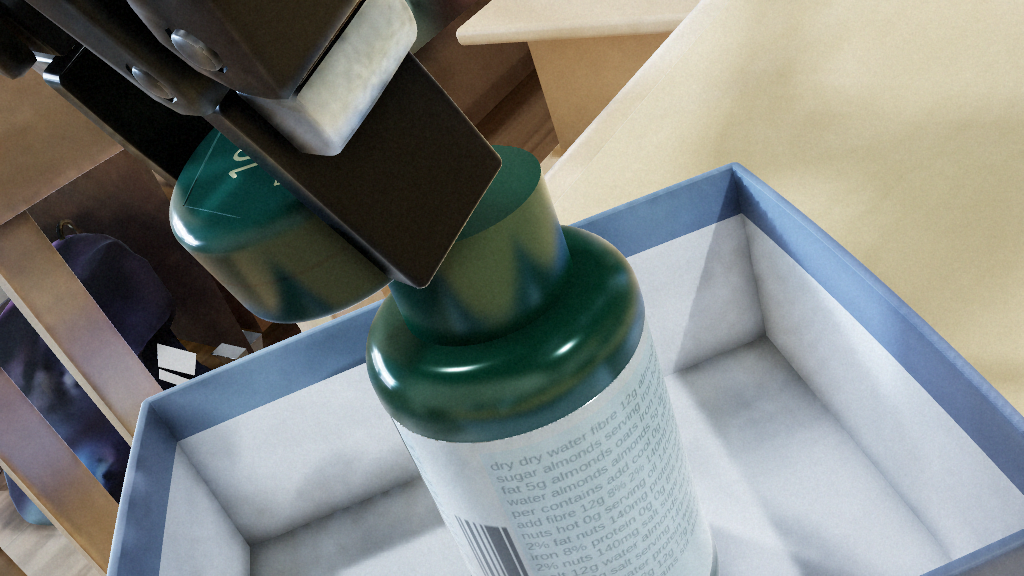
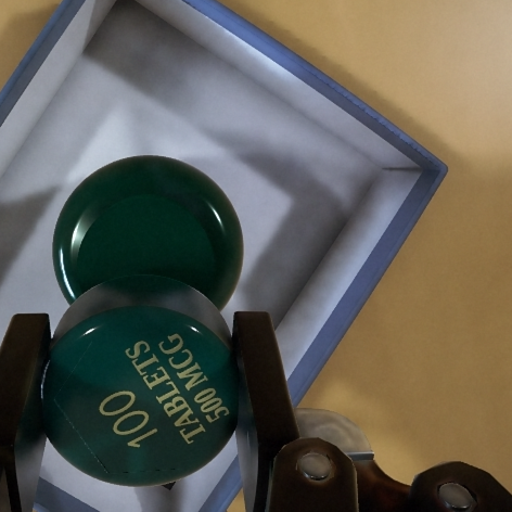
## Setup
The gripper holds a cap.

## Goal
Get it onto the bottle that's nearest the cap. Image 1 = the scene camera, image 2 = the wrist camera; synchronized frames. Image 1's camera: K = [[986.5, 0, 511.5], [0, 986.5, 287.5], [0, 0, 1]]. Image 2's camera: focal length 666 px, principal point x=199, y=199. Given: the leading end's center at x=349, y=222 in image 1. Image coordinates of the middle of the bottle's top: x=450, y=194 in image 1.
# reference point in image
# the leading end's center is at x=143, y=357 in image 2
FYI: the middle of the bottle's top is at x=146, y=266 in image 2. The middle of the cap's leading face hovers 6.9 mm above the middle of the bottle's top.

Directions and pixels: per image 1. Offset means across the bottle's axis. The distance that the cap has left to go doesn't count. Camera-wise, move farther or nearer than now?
Farther
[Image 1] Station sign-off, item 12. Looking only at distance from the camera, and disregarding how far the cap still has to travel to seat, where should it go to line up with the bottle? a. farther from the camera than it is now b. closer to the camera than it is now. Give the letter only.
a
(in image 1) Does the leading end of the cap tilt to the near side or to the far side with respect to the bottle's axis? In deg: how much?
far side, 7°
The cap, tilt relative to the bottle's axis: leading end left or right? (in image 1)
right
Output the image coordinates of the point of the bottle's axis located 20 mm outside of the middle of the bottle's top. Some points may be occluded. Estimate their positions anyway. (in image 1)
x=407, y=85
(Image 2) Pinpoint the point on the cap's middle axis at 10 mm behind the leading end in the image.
x=141, y=382
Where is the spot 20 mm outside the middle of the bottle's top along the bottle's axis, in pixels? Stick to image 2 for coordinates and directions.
x=143, y=283
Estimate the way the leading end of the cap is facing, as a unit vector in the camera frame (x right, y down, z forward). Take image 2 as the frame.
[-0.05, -0.28, 0.96]
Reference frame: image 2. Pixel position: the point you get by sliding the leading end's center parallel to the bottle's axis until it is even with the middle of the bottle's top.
x=144, y=348
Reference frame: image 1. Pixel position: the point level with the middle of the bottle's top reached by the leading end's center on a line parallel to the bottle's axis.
x=366, y=259
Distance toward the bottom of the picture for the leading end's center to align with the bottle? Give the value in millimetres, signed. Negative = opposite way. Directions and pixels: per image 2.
-19
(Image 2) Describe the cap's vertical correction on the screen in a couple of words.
Move it up
